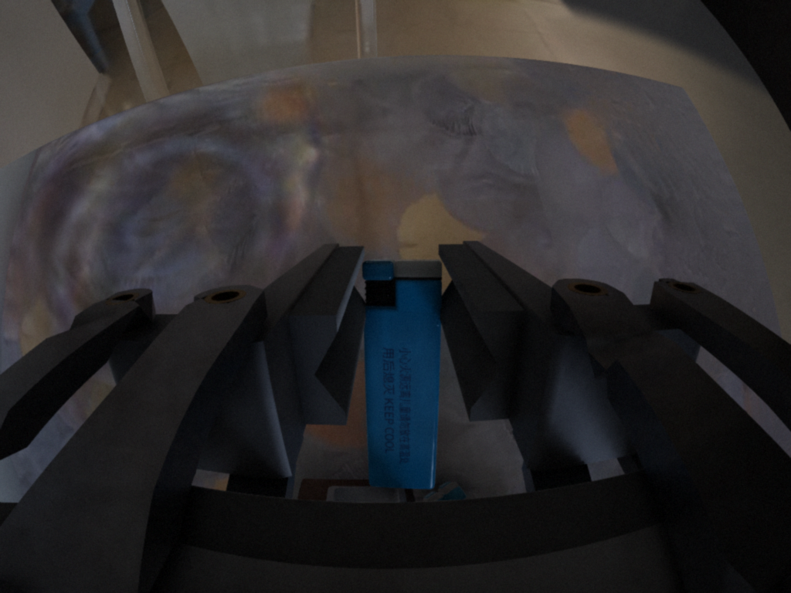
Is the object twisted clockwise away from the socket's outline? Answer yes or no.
Yes

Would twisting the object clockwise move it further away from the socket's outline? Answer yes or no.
Yes

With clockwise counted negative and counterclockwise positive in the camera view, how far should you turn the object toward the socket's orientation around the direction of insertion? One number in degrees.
+9°

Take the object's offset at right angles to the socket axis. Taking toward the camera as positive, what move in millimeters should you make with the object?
-1.1 mm

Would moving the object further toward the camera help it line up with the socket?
No

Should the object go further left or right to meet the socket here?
left

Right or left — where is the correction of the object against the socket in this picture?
Left

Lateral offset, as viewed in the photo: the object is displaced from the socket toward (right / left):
Right

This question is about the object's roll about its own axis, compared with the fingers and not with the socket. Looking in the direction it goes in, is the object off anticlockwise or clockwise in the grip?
clockwise

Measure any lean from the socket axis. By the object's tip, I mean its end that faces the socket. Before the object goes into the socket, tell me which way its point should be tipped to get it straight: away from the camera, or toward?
Toward

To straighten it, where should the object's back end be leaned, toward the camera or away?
It should be leaned away from the camera.
